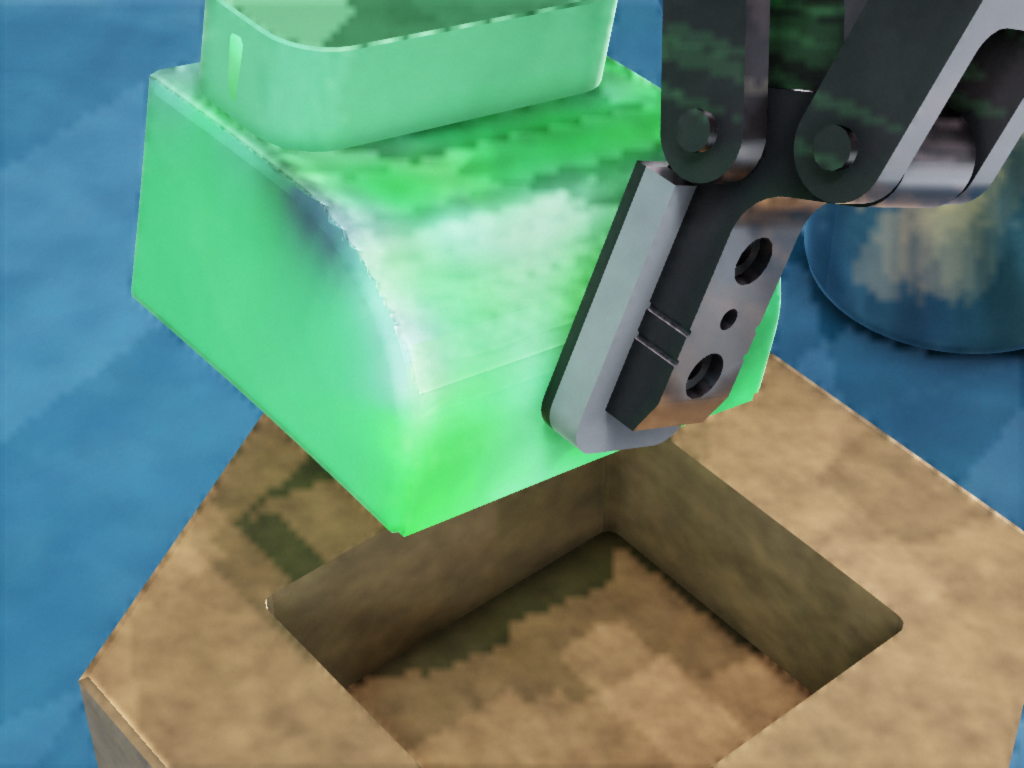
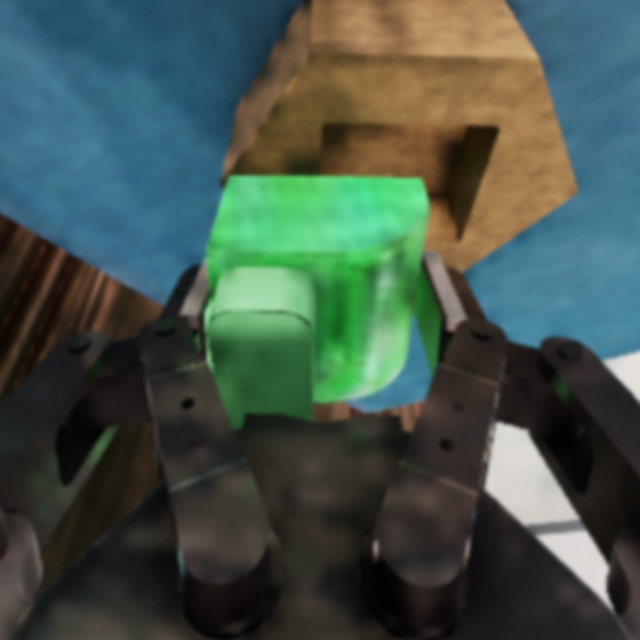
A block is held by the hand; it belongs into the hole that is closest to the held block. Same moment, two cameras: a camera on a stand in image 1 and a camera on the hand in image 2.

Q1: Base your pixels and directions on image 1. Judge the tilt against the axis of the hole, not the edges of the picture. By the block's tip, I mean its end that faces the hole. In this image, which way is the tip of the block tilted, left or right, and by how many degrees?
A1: Left, 9 degrees

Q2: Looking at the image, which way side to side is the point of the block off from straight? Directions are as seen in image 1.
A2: Left

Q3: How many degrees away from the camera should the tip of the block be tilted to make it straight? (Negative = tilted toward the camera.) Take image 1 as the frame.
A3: 8°

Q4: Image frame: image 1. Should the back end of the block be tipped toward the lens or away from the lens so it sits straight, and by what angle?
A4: Toward the lens, 8°

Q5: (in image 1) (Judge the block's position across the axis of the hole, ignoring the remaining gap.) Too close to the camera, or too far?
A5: Too far.

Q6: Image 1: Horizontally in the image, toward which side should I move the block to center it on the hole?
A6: The right.

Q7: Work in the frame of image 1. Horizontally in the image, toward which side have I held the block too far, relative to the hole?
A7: The left.

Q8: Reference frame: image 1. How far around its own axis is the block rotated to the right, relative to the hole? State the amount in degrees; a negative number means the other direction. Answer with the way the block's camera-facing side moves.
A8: 0

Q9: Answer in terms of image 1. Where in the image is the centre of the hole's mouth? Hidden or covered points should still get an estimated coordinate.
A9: [583, 613]

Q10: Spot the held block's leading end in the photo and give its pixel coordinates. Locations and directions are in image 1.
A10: [447, 347]

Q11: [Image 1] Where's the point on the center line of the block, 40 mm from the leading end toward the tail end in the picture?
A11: [490, 92]

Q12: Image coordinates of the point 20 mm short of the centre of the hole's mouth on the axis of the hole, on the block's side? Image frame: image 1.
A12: [586, 514]

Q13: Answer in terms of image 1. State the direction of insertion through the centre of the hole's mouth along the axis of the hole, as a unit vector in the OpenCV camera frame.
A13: [0.00, 0.75, 0.66]

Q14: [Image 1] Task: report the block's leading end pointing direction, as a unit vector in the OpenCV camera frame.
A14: [-0.16, 0.82, 0.55]

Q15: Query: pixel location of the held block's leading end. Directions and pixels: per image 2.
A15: [323, 253]

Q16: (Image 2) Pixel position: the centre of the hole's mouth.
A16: [398, 190]

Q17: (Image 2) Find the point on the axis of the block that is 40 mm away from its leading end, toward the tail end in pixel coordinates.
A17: [322, 355]

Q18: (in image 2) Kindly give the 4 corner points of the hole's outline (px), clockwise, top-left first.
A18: [321, 122], [502, 125], [459, 243], [318, 240]

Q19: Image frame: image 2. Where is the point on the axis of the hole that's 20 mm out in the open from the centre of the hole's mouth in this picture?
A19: [405, 231]

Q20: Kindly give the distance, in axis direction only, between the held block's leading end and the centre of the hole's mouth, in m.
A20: 0.0304 m

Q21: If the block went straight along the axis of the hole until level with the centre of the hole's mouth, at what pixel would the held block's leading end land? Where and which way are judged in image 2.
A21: [323, 188]

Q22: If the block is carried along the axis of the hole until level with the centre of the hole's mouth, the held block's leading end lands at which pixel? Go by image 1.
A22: [452, 500]
